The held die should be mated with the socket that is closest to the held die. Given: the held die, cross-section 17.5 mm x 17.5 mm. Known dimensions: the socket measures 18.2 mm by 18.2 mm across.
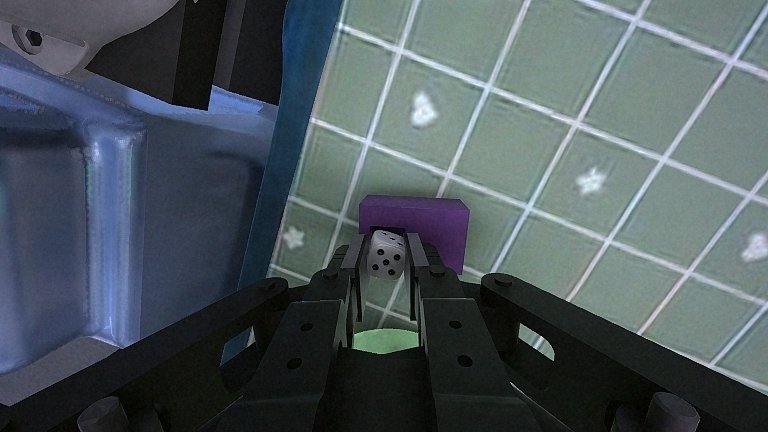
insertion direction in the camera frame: [0.10, -0.26, 0.96]
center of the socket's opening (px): [386, 243]
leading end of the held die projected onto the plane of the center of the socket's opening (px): [386, 246]

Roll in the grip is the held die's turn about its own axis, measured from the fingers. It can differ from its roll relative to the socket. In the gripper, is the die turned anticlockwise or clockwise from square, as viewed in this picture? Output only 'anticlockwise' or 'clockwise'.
clockwise

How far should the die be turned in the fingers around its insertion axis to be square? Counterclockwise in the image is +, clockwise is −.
20°
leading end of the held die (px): [386, 247]
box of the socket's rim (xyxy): [368, 225, 405, 261]
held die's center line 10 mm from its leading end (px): [386, 255]
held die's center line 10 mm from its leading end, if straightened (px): [384, 255]
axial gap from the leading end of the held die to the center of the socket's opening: 1.2 mm

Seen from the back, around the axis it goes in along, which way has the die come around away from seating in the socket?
Clockwise

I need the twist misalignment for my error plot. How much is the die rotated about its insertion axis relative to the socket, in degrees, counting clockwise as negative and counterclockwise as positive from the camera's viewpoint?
-16°
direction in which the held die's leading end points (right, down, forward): [0.01, -0.26, 0.96]
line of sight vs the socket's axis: 22°
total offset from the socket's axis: 1.6 mm
